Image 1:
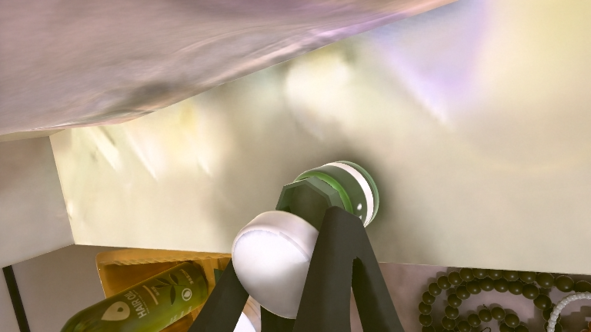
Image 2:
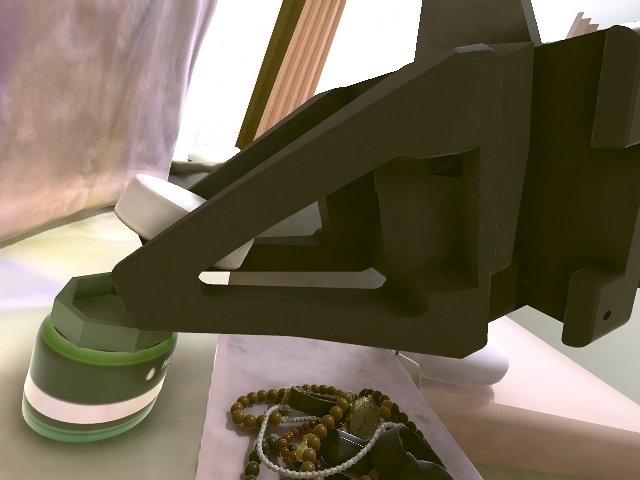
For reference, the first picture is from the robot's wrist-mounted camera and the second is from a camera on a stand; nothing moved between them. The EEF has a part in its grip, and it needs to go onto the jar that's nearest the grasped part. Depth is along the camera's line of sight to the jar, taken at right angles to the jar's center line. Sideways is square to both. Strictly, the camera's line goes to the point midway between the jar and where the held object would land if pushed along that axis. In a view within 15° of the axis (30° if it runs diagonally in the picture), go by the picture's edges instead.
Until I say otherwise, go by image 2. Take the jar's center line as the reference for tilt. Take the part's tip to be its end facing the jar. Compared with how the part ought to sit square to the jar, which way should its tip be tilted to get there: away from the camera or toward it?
Away from the camera
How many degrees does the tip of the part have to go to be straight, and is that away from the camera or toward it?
2.4°, away from the camera
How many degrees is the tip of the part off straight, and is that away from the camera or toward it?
2.4°, toward the camera
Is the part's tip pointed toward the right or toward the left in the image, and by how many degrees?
Toward the left, 10.1°
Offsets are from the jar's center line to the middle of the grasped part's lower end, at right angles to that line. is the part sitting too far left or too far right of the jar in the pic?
too far right
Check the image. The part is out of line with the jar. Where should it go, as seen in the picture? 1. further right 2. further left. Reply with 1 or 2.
2
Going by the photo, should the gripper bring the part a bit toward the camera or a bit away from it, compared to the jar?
A bit toward the camera, 3.5 mm.
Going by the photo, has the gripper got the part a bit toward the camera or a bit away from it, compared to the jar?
A bit away from the camera, 3.5 mm.
